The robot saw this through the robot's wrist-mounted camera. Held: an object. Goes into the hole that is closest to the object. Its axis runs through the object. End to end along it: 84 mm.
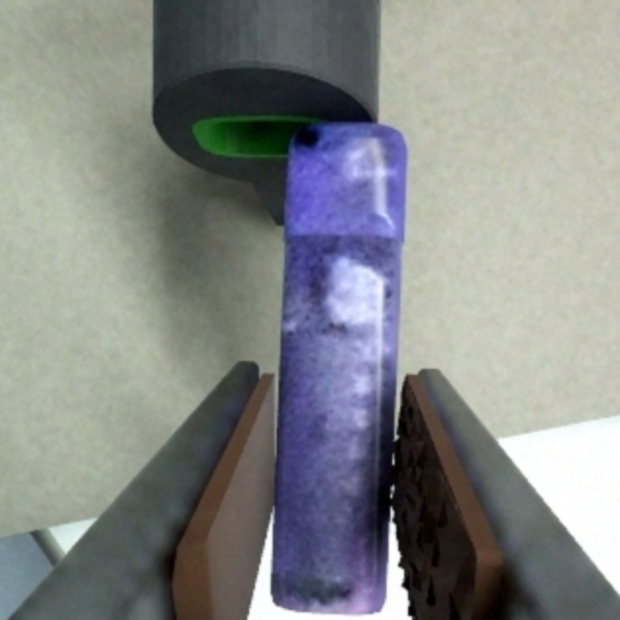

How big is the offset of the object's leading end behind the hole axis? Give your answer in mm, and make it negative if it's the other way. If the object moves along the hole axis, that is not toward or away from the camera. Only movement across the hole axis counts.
-4
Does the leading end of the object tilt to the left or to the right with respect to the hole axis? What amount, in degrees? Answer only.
right, 1.2°
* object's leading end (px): (348, 135)
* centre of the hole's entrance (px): (267, 138)
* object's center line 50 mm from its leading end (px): (335, 418)
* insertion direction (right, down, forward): [0.02, -1.00, -0.03]
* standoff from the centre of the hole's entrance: 1 mm
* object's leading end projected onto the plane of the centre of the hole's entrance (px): (348, 129)
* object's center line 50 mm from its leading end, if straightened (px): (341, 418)
